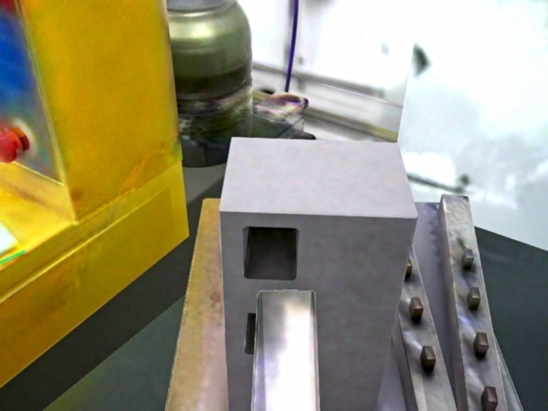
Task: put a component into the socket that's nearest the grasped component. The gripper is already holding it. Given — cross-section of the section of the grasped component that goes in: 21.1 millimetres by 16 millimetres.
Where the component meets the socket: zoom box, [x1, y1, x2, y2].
[150, 130, 410, 390]
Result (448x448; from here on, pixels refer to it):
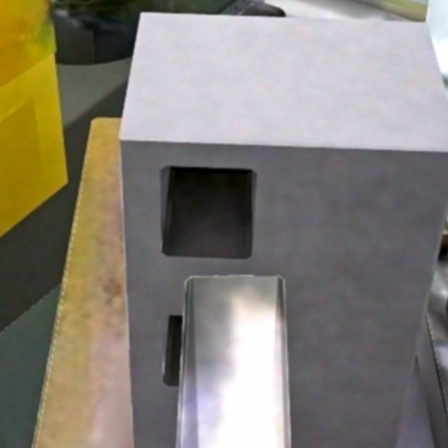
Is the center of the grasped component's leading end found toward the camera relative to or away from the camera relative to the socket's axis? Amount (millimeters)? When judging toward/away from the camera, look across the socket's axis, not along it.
Toward, 0.5 mm
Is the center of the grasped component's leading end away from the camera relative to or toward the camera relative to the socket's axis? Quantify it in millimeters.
Toward, 0.5 mm
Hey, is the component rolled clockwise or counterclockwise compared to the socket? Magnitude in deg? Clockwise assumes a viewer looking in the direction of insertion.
Counterclockwise, 4°
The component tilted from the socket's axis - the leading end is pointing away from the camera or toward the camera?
Toward
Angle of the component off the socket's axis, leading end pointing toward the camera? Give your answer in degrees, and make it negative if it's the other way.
6
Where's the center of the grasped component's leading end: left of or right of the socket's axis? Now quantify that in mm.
Right, 5.8 mm
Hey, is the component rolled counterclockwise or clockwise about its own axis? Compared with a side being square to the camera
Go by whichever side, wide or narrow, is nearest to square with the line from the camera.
Counterclockwise
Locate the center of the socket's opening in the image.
(207, 214)
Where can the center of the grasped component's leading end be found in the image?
(236, 311)
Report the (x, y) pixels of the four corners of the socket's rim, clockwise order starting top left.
(160, 165), (257, 169), (251, 259), (161, 256)
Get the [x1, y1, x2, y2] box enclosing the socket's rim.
[160, 165, 257, 259]
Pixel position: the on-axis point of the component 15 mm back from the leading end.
(236, 389)
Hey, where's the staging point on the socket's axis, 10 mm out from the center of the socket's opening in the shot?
(205, 251)
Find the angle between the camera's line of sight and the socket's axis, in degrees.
42°
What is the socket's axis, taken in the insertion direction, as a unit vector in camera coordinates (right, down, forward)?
[0.03, -0.60, 0.80]
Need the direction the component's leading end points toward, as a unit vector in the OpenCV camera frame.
[0.02, -0.68, 0.73]
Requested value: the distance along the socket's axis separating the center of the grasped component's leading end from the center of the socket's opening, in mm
24.7 mm
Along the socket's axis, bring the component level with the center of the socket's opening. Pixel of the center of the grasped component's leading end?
(238, 213)
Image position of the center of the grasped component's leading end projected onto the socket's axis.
(202, 312)
